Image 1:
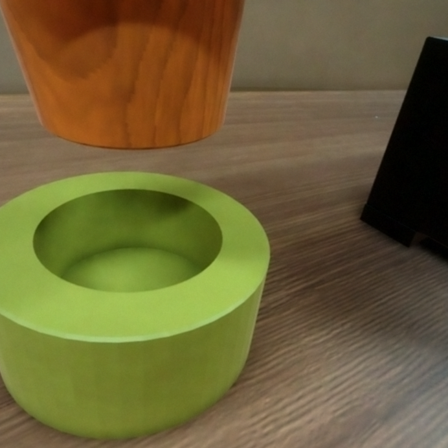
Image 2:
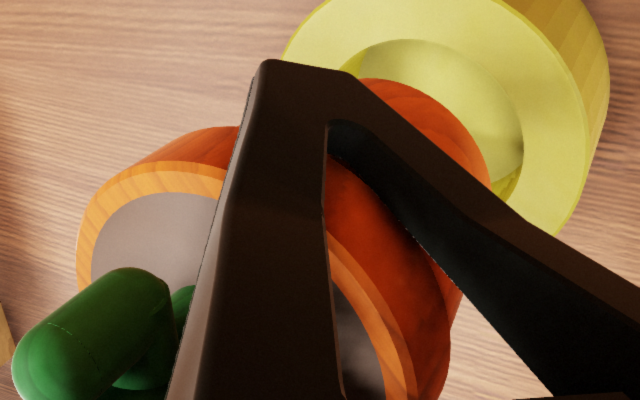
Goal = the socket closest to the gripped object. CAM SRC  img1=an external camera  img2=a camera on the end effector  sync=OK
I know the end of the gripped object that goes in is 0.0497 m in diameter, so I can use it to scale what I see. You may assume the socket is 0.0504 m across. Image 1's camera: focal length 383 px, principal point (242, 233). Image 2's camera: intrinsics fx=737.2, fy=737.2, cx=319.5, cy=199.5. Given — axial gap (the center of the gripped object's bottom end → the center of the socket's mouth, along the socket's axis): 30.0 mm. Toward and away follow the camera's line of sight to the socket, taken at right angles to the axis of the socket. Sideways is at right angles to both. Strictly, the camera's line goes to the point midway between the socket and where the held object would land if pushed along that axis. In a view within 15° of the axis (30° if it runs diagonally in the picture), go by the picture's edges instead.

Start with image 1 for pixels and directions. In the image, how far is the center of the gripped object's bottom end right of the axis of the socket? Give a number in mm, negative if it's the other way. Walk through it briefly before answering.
Leading end at (136, 118), socket at (133, 231)
Gap along the axis ≈ 30.0 mm
Pushed straight in, it lands at (137, 218)
Its miss has a component of 4.3 px right
Scale that way ≈ 3.59 px/mm
Offset = 4.3 / 3.59 = 1.2 mm
Answer: +1.2

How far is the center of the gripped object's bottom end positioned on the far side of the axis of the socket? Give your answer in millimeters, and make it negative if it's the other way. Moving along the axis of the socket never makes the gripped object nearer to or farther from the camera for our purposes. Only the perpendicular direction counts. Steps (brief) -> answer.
Image 1: leading end at (136, 118), socket at (133, 231)
Image 2: leading end at (385, 182), socket at (416, 142)
Let g be the gap along the axis, d the offset away from image 1's camera, and s the offset to the right in image 1
s ≈ 1.2 mm
In image 1 it looks 28.6 mm out along the axis: 0.83 g + 0.56 d = 28.6
In image 2 it looks 10.0 mm out along the axis: 0.52 g - 0.84 d - 0.15 s = 10.0
Solving: g = 30.1 mm, d = 6.5 mm
Answer: +6.5

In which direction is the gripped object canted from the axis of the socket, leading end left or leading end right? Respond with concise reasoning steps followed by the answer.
Leading end at (136, 118)
20 mm back along its center line: (130, 29)
If it were straight, that would be at (136, 30)
The difference has a component of 5.8 px left
At about 4.66 px/mm, that's 5.8 / 4.66 = 1.2 mm
Its tail end leans asin(1.2 / 20) = 3° that way, so its leading end points right
Answer: Right
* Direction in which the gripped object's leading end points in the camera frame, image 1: [-0.08, 0.83, 0.56]
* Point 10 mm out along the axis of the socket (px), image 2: (401, 160)
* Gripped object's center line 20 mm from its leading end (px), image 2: (339, 229)
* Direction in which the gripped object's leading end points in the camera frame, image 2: [0.47, -0.44, 0.76]
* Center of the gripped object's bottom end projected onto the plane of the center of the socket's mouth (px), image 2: (431, 123)

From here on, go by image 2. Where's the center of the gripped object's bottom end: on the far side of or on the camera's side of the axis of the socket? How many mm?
Camera's side, 6.6 mm
